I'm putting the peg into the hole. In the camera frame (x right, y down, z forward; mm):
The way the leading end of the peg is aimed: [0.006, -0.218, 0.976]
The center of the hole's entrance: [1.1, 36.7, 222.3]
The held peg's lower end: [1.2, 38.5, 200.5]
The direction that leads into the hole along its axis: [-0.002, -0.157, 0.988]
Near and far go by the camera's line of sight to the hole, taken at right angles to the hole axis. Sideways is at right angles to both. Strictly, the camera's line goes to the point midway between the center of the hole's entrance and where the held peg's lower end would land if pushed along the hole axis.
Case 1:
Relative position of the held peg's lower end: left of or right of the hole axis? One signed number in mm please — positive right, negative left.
0.1

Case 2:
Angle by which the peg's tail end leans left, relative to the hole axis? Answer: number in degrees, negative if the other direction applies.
1

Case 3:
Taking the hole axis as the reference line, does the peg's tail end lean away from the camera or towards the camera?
Away

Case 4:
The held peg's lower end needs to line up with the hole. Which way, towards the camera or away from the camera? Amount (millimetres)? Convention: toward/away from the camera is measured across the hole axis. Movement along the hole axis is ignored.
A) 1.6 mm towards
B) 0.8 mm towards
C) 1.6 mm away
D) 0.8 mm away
C
